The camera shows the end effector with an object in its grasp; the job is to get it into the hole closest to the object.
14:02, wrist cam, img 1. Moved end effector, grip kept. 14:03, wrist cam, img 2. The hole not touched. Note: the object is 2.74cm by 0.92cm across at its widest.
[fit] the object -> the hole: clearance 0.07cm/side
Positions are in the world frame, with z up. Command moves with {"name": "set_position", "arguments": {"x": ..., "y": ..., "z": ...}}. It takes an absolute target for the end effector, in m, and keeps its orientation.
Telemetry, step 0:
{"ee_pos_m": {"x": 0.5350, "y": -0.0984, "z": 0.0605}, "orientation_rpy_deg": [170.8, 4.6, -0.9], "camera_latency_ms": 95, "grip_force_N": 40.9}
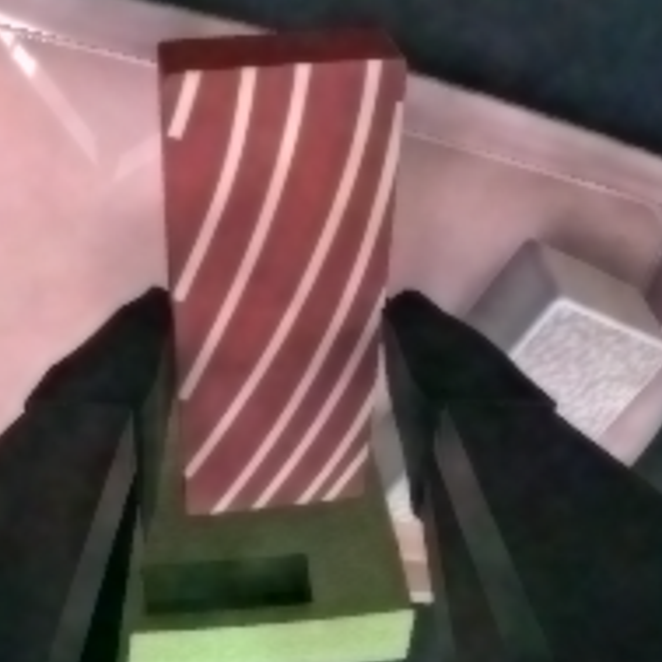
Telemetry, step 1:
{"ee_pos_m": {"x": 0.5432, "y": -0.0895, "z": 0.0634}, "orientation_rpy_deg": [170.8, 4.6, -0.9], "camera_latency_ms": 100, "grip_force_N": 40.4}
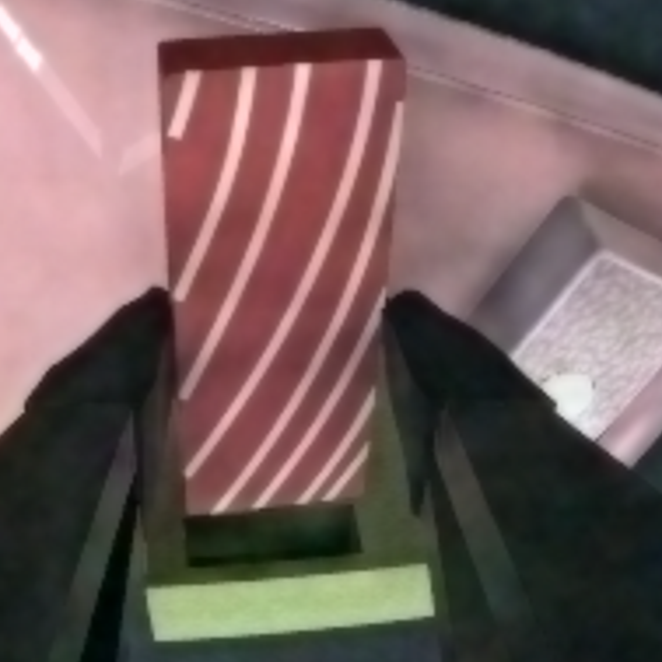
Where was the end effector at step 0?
{"x": 0.5350, "y": -0.0984, "z": 0.0605}
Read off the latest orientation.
[170.8, 4.6, -0.9]
